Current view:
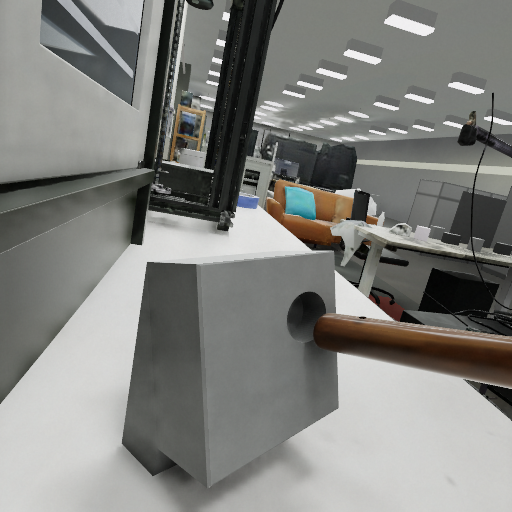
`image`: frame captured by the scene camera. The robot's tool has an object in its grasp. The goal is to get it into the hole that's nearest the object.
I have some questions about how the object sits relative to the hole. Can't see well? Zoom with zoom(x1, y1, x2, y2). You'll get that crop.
zoom(220, 210, 460, 450)
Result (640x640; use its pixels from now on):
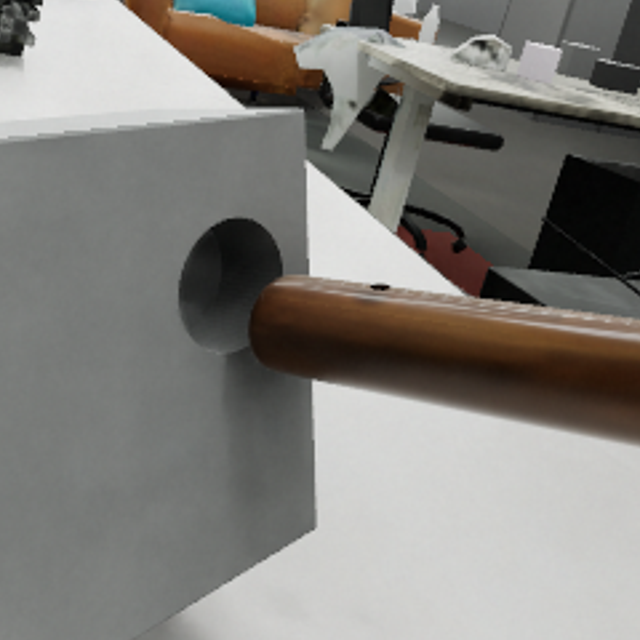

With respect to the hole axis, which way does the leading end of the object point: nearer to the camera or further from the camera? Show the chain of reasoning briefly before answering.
If it were straight, the object would be seen about 55° from end-on
It's seen about 58° from end-on
Its back end leans 58 - 55 = 3° further from the camera, so its leading end points nearer to the camera
Answer: nearer

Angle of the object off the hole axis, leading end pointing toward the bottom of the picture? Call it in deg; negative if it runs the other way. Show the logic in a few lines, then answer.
Leading end at (273, 320)
30 mm back along its center line: (503, 360)
If it were straight, that would be at (497, 363)
The difference has a component of 4.1 px toward the top of the picture
At about 9.2 px/mm, that's 4.1 / 9.2 = 0.4 mm
Its back end leans asin(0.4 / 30) = 1° that way, so its leading end points toward the bottom of the picture
Answer: +1

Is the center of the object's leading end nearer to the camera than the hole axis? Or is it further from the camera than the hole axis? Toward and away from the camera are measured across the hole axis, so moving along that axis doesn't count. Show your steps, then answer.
Leading end at (273, 320), hole at (233, 285)
Gap along the axis ≈ 2.3 mm
Pushed straight in, it lands at (259, 317)
Its miss has a component of 30.5 px further from the camera
Scale that way ≈ 4.65 px/mm
Offset = 30.5 / 4.65 = 6.6 mm
Answer: further

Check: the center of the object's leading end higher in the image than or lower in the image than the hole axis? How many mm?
lower, 3.6 mm

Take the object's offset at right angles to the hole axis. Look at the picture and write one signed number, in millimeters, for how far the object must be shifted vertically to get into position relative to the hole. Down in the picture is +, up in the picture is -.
-3.6 mm

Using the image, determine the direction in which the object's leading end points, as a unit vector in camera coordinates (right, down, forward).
[-0.73, -0.01, 0.69]

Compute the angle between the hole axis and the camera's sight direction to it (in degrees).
52°
